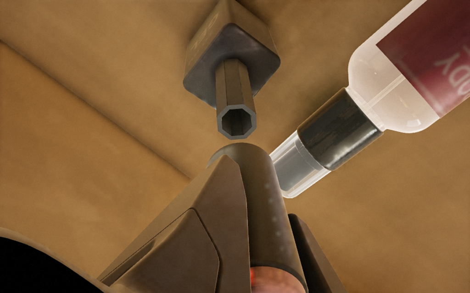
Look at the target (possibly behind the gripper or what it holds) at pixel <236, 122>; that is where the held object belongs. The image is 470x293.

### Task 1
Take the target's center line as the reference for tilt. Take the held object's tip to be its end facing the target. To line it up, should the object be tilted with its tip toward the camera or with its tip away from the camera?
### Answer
Tilt it 6° with its tip toward the camera.
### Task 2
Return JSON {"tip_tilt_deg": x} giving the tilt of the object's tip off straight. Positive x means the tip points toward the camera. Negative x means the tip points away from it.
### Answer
{"tip_tilt_deg": -6}
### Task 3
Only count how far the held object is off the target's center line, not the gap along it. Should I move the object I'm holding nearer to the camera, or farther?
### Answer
I should move it farther.
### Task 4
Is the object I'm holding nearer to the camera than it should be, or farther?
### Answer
It's nearer than it should be.
